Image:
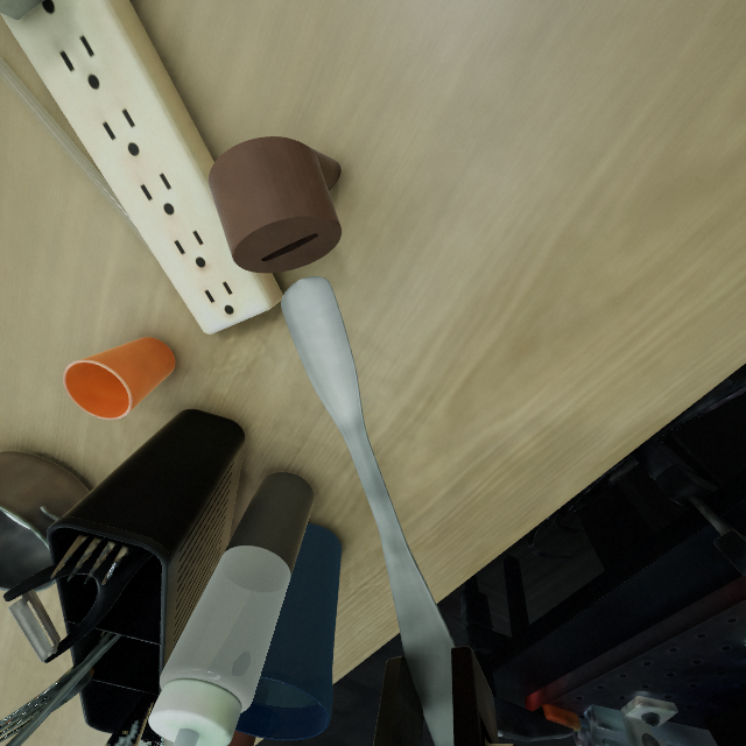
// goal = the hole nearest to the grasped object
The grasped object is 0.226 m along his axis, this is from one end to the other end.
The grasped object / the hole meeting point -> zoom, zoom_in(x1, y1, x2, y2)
zoom_in(130, 140, 520, 530)
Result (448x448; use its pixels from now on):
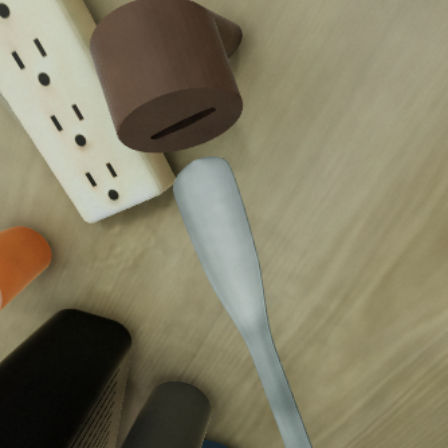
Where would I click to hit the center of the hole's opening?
(182, 124)
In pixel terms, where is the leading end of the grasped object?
(195, 160)
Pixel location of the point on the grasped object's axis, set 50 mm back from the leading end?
(244, 299)
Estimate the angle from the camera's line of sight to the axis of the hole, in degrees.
64.9 degrees
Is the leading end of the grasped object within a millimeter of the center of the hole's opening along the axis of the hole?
No
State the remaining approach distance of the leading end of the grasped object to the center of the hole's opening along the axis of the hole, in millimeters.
15 mm
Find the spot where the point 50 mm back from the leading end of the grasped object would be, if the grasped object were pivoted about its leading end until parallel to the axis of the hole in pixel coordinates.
(242, 300)
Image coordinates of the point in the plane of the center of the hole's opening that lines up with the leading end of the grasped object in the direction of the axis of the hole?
(181, 119)
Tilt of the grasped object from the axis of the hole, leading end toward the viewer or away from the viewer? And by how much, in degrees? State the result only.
Away, 2.1 degrees
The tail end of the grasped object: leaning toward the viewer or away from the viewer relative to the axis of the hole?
Toward
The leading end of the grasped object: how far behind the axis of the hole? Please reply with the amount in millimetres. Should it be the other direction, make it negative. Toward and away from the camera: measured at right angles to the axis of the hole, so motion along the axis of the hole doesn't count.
-4
